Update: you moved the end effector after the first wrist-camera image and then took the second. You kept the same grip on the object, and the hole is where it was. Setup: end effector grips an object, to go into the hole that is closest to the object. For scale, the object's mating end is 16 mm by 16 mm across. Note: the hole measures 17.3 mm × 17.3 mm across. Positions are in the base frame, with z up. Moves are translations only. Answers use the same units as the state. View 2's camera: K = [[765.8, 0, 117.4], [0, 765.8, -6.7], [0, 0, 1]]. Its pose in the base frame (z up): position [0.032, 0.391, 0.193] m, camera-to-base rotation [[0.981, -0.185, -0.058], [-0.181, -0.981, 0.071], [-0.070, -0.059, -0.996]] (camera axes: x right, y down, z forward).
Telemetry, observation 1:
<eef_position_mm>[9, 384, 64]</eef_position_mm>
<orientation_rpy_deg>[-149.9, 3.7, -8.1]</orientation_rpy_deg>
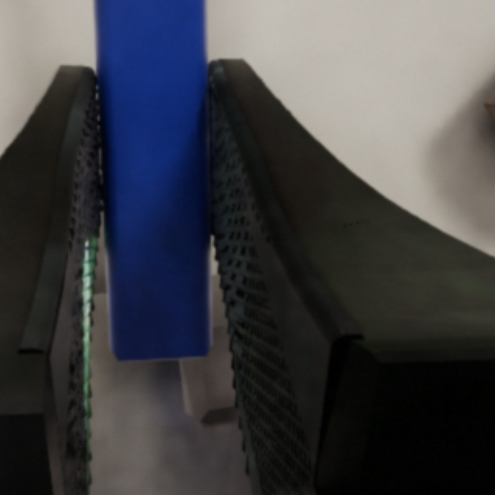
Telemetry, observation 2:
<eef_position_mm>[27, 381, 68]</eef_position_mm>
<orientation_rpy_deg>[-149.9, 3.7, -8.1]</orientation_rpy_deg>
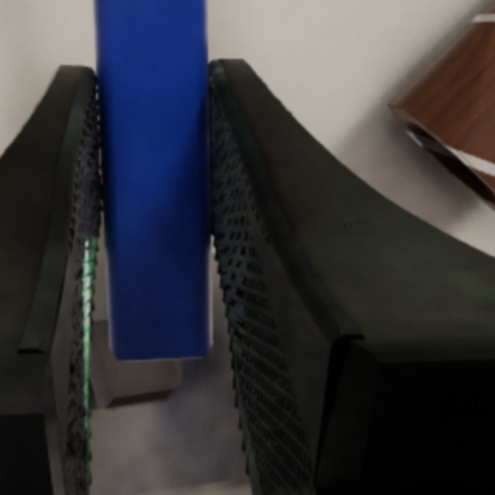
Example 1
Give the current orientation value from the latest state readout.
[-149.9, 3.7, -8.1]

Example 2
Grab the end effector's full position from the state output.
[27, 381, 68]

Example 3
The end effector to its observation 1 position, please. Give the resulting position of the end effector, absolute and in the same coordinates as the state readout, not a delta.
[9, 384, 64]

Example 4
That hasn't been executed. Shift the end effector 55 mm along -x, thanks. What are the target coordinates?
[-28, 381, 68]
